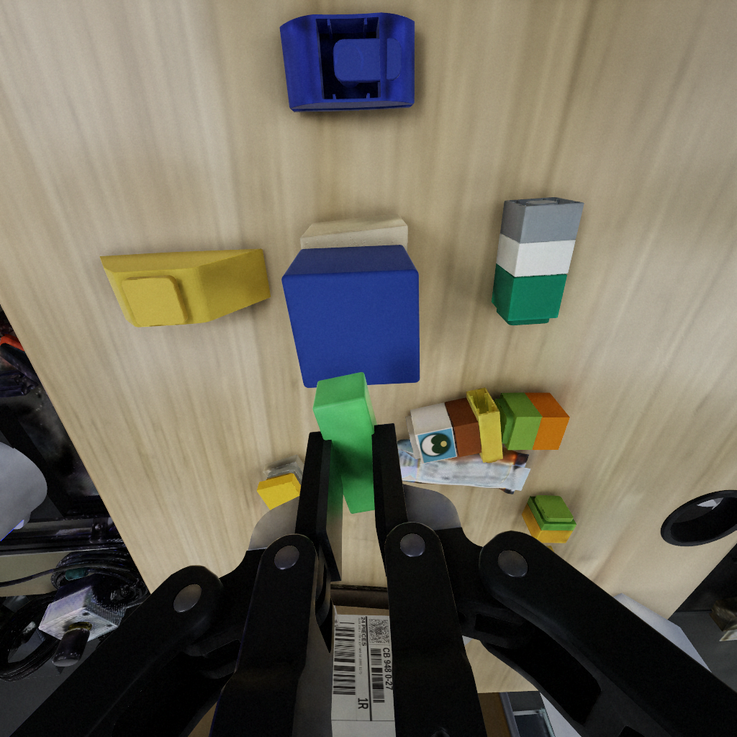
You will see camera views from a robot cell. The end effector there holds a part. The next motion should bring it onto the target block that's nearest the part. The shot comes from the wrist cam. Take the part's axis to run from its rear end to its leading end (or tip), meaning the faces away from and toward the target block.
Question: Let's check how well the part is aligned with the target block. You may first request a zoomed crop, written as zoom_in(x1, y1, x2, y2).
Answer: zoom_in(190, 200, 540, 550)
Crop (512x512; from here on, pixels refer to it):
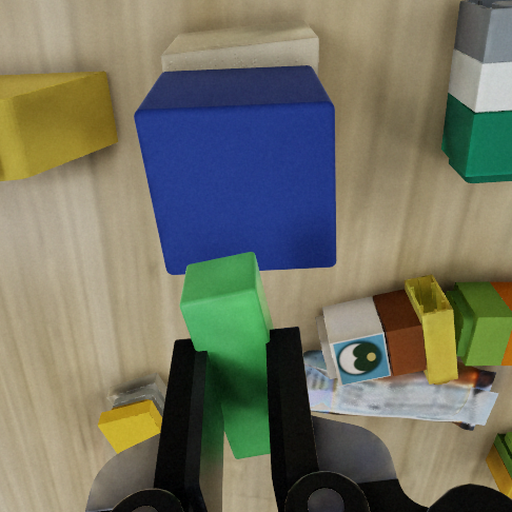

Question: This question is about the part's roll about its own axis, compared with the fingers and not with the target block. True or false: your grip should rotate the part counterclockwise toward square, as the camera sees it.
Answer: False

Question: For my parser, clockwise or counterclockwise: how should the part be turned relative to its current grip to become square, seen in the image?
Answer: clockwise

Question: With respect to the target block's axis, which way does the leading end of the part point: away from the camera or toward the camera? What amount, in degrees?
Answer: 0°

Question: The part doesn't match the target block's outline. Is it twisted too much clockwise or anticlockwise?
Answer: anticlockwise

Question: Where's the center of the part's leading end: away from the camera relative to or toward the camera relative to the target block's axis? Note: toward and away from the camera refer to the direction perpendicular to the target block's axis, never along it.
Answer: Away

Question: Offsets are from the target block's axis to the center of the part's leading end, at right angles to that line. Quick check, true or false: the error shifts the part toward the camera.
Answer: False

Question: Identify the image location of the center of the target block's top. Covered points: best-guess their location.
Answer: (243, 198)

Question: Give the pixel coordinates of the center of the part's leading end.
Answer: (244, 339)

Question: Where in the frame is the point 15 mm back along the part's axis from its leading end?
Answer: (244, 385)

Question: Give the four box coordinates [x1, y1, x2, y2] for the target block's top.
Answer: [131, 94, 337, 284]

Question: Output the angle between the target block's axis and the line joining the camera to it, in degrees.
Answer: 25°

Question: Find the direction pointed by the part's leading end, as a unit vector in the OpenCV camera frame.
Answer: [-0.04, -0.51, 0.86]

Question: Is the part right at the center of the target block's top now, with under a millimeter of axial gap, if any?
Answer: No

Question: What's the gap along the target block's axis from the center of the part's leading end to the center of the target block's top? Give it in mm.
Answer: 34.4 mm

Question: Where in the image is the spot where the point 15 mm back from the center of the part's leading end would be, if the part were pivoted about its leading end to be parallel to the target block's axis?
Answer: (245, 385)

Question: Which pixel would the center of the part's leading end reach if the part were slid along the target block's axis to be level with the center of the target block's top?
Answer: (242, 263)
